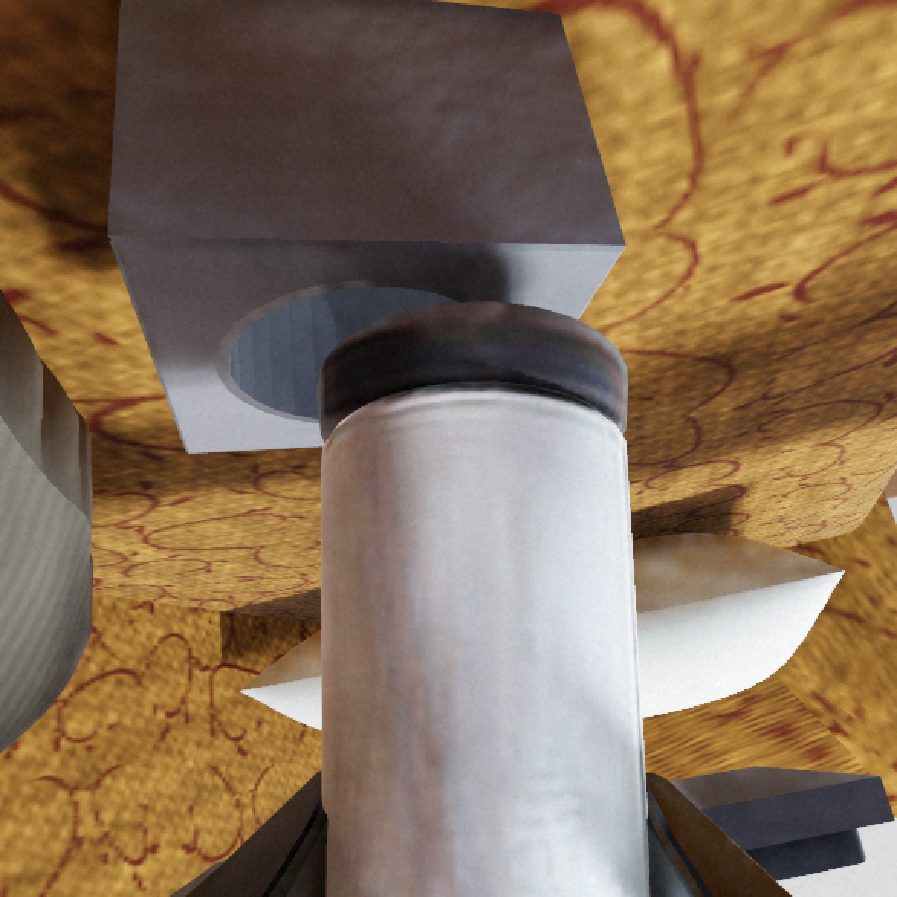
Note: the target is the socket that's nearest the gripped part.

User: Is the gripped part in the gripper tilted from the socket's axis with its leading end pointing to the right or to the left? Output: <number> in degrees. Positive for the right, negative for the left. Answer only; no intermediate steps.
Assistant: 7.0
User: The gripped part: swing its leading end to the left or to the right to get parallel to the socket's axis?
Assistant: left
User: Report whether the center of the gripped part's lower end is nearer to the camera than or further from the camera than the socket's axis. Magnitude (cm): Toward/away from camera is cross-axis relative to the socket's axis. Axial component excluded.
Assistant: nearer, 1.80 cm
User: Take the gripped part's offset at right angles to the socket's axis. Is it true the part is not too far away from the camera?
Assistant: Yes
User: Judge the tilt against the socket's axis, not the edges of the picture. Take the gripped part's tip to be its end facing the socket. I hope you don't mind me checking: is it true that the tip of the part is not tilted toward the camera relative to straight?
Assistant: Yes
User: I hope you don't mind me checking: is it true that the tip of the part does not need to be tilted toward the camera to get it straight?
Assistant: No
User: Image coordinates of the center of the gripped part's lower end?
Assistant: (472, 395)
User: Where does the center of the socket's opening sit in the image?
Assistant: (366, 364)
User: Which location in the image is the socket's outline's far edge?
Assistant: (380, 418)
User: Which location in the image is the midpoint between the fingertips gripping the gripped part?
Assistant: (482, 819)
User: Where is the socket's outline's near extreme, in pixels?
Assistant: (346, 288)
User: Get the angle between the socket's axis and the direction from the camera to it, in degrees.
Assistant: 61.0°
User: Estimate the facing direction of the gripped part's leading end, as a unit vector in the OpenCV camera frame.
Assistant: [-0.02, -0.89, 0.46]
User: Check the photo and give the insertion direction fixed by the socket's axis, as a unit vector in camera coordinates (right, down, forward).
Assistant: [-0.14, -0.92, 0.38]
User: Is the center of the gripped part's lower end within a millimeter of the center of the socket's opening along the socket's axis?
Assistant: no
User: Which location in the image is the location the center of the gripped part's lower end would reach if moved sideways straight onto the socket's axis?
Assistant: (376, 453)
